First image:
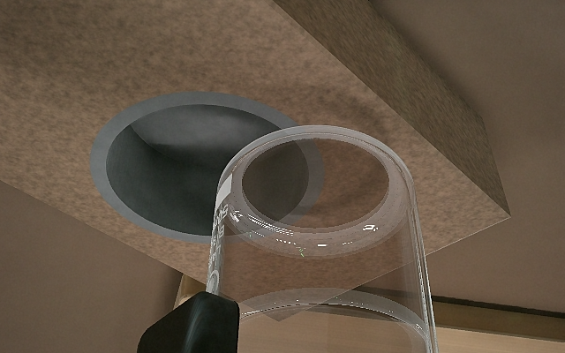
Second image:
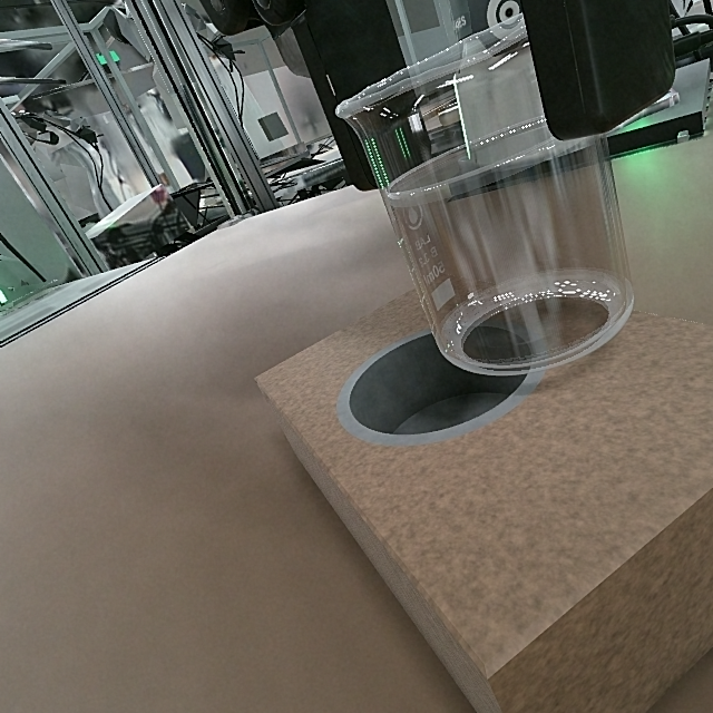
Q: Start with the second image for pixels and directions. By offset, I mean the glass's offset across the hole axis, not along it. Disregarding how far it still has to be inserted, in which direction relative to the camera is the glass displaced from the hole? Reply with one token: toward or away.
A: toward

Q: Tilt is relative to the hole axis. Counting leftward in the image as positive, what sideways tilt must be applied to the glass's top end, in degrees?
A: -2°

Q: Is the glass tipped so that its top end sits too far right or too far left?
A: left

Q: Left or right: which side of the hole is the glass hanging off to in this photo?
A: right
